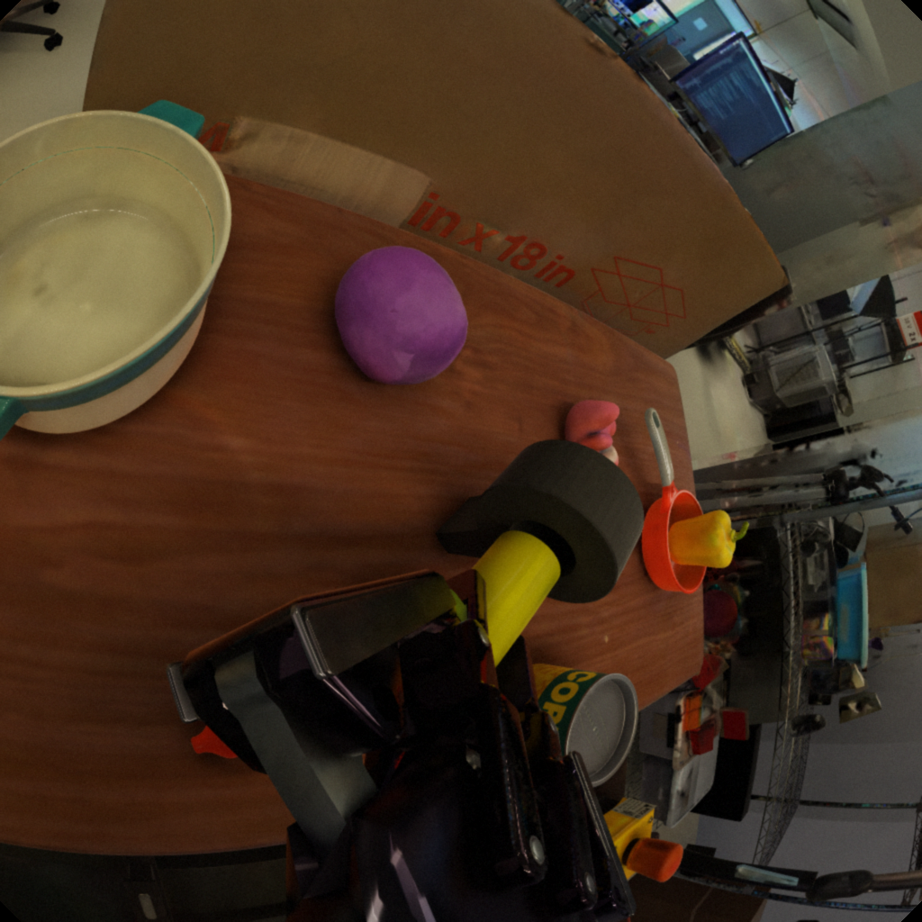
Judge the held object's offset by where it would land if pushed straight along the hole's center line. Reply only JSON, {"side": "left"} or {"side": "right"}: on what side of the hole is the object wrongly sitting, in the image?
{"side": "left"}
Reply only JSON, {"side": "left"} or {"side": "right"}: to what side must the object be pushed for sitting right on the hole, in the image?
{"side": "right"}
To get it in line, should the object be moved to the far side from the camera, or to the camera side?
To the camera side, 3.1 mm.
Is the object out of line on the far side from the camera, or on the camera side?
On the far side from the camera, 3.1 mm.
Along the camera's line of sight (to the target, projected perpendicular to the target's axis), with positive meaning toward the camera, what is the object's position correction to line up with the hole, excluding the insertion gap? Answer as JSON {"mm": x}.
{"mm": 3.1}
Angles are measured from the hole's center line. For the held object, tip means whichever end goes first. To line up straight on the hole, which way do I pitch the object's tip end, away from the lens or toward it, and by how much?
Toward the lens, 3.1°
